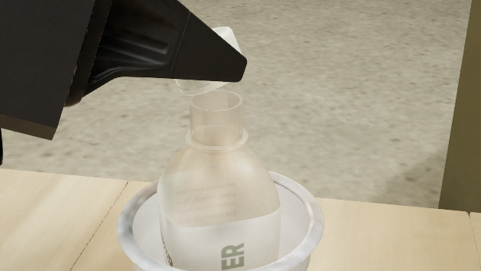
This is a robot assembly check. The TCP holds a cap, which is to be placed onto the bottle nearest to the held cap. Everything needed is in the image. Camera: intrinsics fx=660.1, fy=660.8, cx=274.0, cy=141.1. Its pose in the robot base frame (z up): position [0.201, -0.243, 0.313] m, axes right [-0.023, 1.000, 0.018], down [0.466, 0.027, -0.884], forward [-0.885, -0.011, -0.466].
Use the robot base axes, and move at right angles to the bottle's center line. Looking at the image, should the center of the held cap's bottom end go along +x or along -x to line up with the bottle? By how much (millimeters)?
0 mm
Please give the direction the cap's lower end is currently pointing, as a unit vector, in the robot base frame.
[0.05, 0.37, -0.93]
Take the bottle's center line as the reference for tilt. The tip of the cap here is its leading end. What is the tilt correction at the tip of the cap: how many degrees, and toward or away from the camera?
5° away from the camera
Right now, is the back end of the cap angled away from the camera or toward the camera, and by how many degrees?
Away from the camera, 5 degrees
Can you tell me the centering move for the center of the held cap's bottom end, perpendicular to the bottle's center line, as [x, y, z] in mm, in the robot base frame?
[0.2, 0.8, 0.0]
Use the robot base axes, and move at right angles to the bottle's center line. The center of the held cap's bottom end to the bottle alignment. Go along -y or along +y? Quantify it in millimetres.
1 mm +y
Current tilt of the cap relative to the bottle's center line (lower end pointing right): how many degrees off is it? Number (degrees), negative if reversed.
21
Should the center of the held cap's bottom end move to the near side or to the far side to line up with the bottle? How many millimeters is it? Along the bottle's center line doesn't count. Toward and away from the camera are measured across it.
0 mm
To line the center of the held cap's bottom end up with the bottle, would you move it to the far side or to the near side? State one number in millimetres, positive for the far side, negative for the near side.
0
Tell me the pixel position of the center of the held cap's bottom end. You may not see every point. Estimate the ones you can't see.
(213, 78)
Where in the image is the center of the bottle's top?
(216, 99)
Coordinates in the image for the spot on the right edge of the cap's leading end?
(246, 65)
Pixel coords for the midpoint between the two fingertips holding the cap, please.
(235, 62)
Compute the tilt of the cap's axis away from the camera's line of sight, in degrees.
74
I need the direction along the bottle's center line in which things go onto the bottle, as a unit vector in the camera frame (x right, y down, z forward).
[-0.02, 0.88, 0.47]
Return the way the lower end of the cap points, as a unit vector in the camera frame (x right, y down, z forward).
[0.35, 0.85, 0.39]
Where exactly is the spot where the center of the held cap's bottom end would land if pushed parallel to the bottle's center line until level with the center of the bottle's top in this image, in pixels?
(214, 99)
